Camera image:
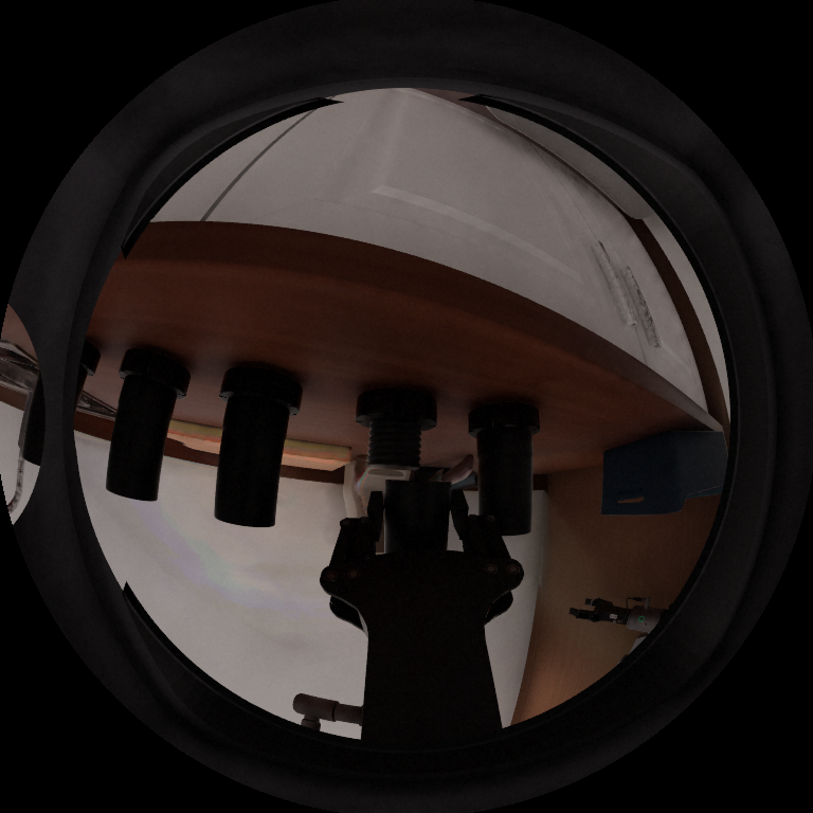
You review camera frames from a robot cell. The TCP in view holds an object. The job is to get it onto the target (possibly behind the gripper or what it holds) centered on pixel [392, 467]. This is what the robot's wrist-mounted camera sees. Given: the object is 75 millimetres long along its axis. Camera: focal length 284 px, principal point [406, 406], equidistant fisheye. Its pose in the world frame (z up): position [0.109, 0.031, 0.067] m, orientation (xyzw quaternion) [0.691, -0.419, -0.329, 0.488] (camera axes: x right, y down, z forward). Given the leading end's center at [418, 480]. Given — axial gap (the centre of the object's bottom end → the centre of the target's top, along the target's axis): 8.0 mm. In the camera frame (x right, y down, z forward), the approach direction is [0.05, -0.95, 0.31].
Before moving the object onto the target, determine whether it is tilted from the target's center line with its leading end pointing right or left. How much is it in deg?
left, 1 degree

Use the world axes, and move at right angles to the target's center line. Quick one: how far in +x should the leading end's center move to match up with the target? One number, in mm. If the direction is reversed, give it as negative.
-8.0

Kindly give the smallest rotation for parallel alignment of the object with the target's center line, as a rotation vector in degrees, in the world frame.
[-2, 3, 0]

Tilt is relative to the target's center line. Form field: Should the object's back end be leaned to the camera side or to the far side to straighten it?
The back end should be leaned 3° to the camera side.

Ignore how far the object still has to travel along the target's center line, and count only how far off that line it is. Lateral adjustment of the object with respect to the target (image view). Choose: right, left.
Left

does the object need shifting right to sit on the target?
no

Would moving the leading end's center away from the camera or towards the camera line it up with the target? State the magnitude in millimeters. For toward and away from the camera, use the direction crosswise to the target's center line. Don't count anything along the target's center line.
Can't tell exactly from this view: somewhere between 15.0 mm towards and 13.0 mm away. A closer look or another angle would help.

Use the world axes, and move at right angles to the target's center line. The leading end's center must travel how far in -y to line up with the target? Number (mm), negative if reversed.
-15.2

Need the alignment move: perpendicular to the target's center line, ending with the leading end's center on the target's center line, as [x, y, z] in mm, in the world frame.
[-8.0, 15.2, 0.0]

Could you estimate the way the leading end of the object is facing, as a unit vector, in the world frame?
[0.05, 0.03, -1.00]

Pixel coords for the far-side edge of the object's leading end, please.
[417, 480]

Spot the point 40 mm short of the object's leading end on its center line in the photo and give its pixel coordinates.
[416, 540]

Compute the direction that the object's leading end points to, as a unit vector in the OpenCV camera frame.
[0.04, -0.97, 0.25]

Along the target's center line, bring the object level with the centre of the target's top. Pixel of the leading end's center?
[418, 468]

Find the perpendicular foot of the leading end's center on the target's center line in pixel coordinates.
[392, 479]
